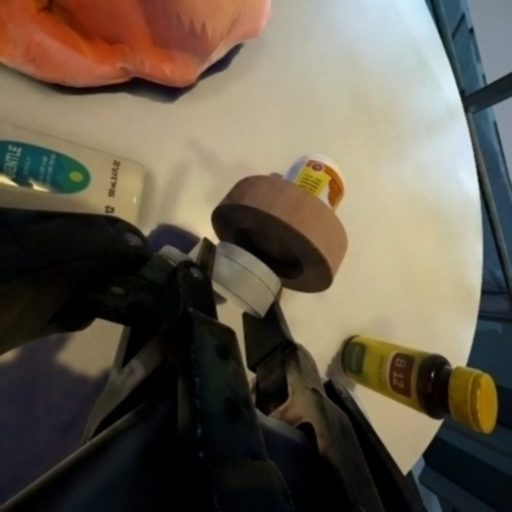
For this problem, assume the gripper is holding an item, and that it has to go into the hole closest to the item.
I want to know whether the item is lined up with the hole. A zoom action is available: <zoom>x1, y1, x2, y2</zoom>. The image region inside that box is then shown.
<zoom>180, 150, 330, 300</zoom>
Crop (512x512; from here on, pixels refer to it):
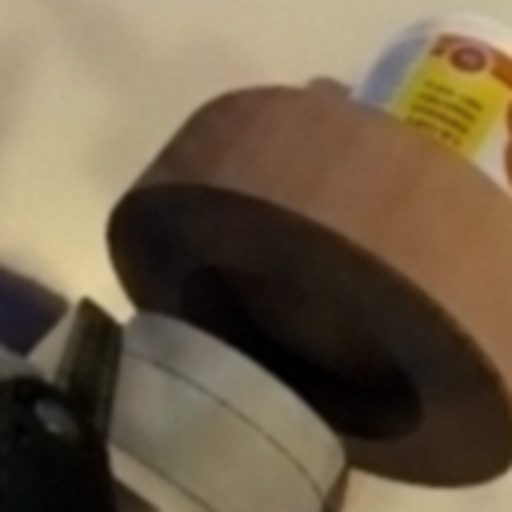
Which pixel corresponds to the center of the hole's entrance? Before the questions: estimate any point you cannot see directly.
(294, 360)
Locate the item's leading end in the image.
(233, 396)
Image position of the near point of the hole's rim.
(333, 306)
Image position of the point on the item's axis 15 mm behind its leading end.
(174, 480)
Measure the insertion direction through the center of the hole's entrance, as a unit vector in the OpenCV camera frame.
[0.51, -0.77, 0.38]
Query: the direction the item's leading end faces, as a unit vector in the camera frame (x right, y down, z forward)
[0.54, -0.78, 0.31]
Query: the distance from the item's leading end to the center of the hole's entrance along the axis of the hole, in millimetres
11.5 mm
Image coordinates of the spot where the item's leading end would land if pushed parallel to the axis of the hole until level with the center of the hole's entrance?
(272, 337)
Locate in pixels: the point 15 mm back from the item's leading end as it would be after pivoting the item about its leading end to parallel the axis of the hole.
(177, 481)
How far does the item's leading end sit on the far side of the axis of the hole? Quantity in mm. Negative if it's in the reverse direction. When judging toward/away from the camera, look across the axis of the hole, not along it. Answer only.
-3.0
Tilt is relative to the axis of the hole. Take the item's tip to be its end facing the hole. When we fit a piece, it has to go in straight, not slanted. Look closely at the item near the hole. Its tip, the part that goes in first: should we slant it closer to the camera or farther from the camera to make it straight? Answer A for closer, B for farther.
B
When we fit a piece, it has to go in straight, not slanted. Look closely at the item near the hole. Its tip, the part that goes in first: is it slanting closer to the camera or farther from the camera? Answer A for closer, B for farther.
A
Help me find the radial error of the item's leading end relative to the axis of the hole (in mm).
5.7 mm
